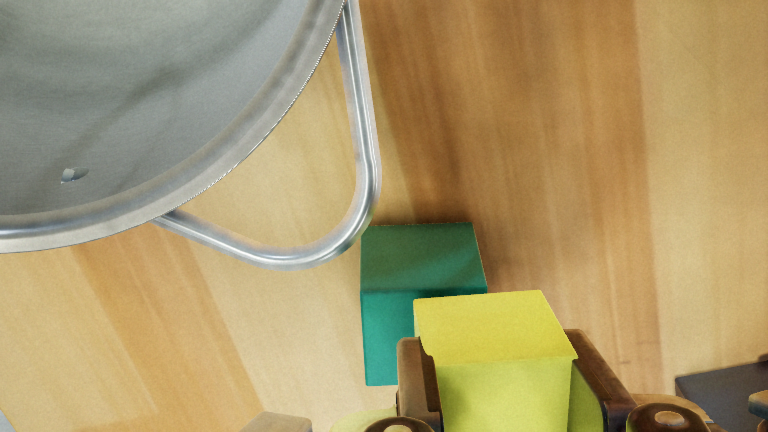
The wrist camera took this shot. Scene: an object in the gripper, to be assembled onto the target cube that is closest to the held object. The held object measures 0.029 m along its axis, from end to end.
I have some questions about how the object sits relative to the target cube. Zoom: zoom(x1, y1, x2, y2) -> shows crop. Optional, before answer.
zoom(250, 72, 610, 432)
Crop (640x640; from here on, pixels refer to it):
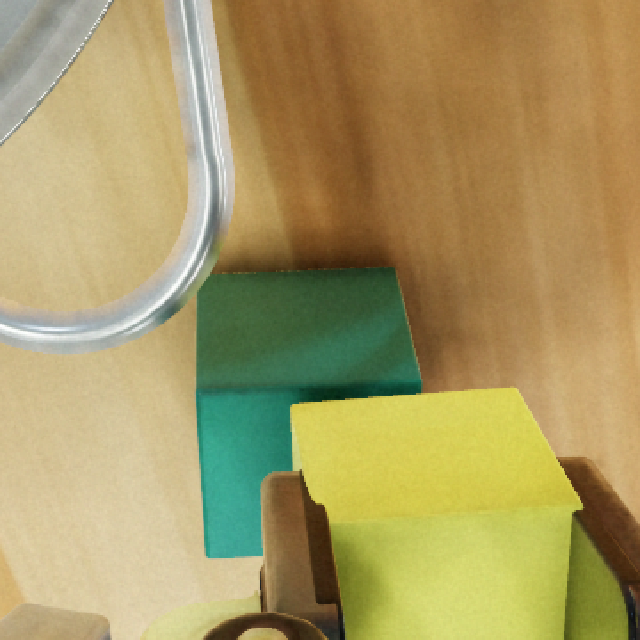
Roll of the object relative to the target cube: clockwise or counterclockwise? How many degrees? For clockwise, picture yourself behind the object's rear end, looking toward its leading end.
1° counterclockwise
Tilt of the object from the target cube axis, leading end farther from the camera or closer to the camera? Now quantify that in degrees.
10° farther
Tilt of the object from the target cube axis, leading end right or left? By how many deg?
4° left
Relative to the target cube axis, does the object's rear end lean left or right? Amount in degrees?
4° right
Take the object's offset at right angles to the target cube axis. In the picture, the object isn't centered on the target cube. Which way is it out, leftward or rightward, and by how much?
Rightward, 12.0 mm
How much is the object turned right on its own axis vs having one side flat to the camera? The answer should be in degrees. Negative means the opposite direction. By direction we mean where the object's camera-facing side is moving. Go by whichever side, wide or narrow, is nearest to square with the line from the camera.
16
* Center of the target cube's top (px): [309, 475]
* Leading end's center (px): [405, 492]
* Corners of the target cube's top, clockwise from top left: [193, 390], [424, 380], [417, 553], [204, 562]
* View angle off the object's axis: 32°
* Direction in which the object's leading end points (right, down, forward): [-0.06, -0.35, 0.93]
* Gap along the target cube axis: 5.0 mm
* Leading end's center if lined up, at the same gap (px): [312, 500]
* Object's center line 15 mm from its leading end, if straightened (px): [420, 575]
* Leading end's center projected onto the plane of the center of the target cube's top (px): [400, 467]
